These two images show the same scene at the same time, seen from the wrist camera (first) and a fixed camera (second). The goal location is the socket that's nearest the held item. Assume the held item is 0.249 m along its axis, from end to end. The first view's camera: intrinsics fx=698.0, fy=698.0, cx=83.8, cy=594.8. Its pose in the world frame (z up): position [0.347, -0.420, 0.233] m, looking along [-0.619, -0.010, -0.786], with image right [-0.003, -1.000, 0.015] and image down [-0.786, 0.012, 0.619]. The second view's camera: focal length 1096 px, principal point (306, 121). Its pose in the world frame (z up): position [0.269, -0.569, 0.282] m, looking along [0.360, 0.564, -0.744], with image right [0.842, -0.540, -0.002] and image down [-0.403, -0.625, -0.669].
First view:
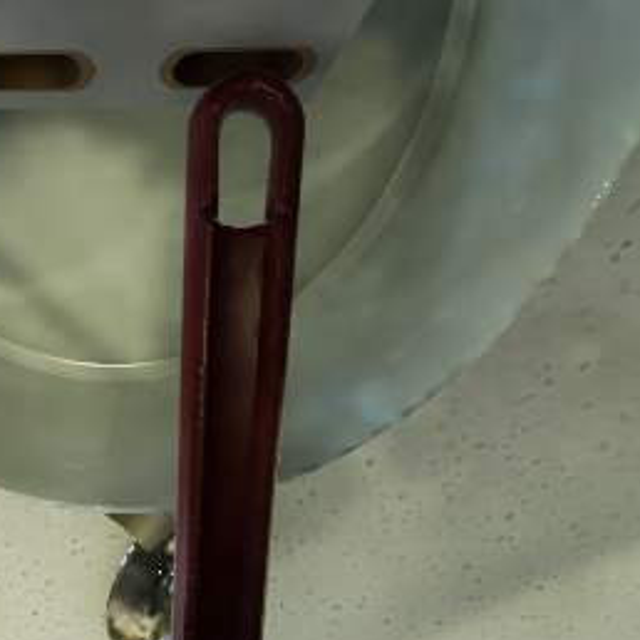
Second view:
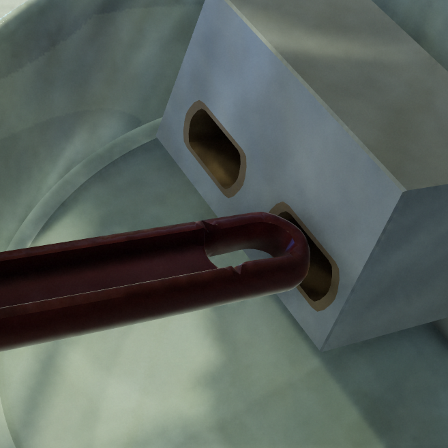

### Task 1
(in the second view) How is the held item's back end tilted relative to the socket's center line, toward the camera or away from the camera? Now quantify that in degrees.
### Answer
1° away
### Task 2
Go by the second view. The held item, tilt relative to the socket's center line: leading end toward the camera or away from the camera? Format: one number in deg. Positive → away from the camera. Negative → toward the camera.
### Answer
-1
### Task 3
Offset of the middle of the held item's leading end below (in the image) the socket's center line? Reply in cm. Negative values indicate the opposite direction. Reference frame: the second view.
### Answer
-0.2
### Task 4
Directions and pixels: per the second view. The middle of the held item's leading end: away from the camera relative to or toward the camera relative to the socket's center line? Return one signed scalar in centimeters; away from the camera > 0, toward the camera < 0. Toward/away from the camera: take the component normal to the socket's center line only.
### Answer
-0.4
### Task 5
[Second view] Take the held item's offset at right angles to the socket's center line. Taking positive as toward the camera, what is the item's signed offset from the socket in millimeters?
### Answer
+4 mm
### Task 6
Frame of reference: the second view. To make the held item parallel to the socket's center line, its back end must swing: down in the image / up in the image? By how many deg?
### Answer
0°
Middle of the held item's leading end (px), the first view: (249, 72)
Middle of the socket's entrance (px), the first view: (236, 69)
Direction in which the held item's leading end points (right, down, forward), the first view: [0.01, -0.97, -0.23]
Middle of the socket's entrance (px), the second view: (299, 255)
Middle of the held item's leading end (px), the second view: (301, 245)
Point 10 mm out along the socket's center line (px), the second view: (264, 262)
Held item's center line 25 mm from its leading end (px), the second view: (206, 262)
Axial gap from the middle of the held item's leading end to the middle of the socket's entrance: 0.3 cm
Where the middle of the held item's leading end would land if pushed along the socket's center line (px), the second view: (310, 243)
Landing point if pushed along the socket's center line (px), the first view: (249, 54)
